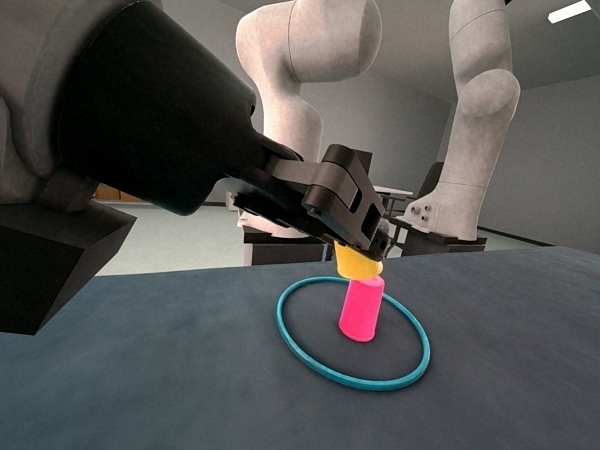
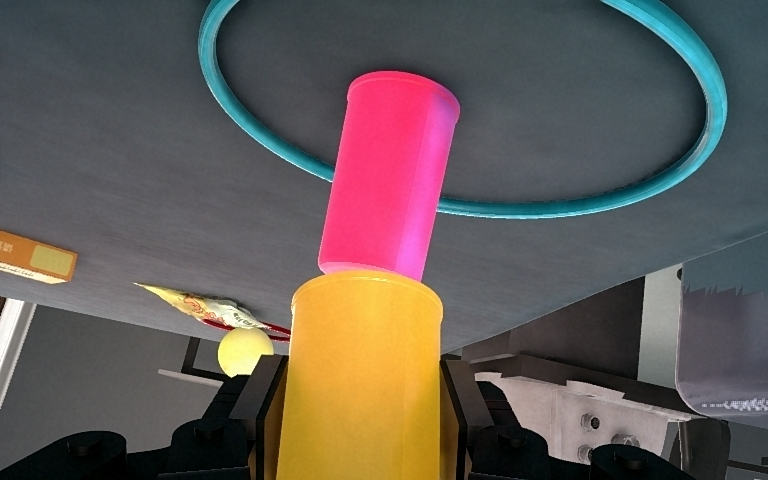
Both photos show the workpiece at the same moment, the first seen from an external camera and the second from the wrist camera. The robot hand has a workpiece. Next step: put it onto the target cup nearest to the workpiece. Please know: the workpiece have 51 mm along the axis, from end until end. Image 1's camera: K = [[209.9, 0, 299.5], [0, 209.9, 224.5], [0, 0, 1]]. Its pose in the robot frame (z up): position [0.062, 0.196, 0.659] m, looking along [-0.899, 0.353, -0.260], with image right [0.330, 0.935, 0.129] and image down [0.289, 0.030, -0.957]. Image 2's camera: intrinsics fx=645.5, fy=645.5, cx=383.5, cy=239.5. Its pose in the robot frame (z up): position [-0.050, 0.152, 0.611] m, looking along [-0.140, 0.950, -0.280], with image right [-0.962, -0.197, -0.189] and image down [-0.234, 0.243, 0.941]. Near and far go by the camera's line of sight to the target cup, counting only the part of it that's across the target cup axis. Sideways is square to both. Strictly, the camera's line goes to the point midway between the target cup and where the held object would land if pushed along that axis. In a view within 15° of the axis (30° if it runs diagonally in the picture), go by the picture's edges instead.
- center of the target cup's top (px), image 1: (368, 277)
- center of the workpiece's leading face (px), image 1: (359, 267)
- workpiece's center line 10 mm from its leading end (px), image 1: (358, 257)
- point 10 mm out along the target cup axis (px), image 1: (370, 266)
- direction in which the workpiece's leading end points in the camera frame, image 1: [0.20, 0.94, 0.28]
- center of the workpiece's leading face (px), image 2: (367, 308)
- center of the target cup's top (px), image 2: (367, 279)
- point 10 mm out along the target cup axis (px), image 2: (360, 315)
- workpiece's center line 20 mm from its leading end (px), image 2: (363, 385)
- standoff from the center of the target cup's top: 9.7 mm
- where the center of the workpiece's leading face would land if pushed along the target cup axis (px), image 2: (375, 270)
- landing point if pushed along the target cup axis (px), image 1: (357, 278)

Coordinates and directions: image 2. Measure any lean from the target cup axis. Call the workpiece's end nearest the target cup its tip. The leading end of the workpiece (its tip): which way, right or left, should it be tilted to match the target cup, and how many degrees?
Right, 7°

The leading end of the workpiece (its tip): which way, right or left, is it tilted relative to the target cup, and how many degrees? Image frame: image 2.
Left, 7°

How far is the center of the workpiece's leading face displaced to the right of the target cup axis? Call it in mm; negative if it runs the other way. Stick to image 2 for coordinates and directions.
1.4

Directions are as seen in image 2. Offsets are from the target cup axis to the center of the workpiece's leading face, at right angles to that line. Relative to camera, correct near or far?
Far

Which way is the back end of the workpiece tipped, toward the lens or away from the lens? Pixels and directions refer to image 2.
Toward the lens

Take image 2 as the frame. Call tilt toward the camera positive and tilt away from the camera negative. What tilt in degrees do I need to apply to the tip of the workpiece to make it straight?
+18°

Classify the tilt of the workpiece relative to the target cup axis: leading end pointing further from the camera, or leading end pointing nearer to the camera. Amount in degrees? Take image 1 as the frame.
9° further

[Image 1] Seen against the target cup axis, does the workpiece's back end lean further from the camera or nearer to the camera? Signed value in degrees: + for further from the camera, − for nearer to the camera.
-9
